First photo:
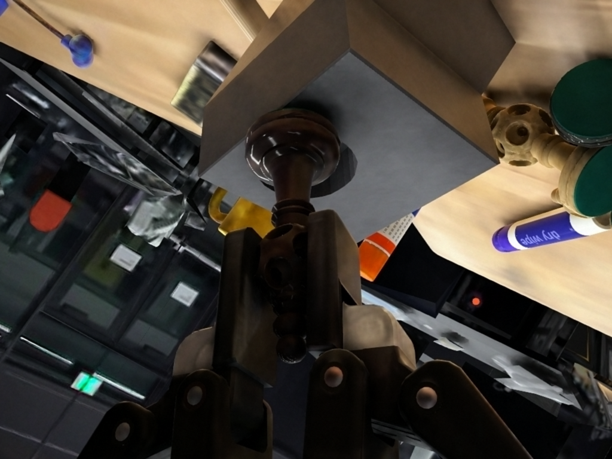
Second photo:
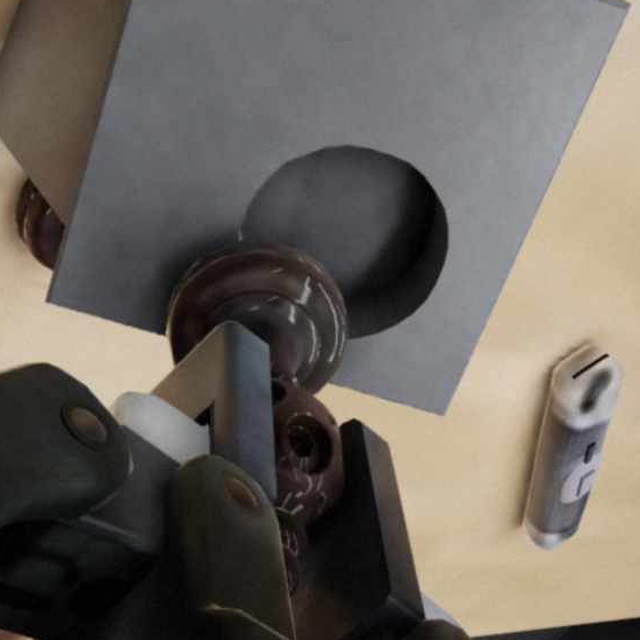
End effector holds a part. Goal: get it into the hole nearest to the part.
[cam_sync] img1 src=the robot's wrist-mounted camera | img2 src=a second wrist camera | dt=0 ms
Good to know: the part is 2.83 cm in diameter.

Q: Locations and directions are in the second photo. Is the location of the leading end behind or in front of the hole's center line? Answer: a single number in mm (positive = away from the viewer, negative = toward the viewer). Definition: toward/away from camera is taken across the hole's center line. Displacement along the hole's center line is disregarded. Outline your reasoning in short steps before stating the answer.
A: The second photo: leading end at [256, 318], hole at [342, 246]
The first photo: leading end at [292, 140], hole at [306, 168]
Let g be the gap along the axis, d the offset away from the second photo's camera, and s the offset to the right in the second photo
s ≈ -14.8 mm
In the second photo it looks 8.5 mm out along the axis: 0.38 g + 0.92 d + 0.09 s = 8.5
In the first photo it looks -8.6 mm out along the axis: 0.78 g - 0.22 d + 0.59 s = -8.6
Solving: g = 2.9 mm, d = 9.5 mm
Answer: 9.5
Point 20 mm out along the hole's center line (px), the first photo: [308, 218]
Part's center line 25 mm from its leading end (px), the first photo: [293, 207]
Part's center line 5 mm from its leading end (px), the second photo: [256, 331]
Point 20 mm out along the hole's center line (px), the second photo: [352, 298]
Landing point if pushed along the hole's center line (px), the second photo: [256, 310]
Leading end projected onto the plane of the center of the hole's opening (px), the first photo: [292, 132]
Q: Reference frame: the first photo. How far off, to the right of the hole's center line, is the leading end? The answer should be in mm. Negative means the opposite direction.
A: -4.1
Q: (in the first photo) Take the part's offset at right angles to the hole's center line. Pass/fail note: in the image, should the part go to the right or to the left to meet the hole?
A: To the right
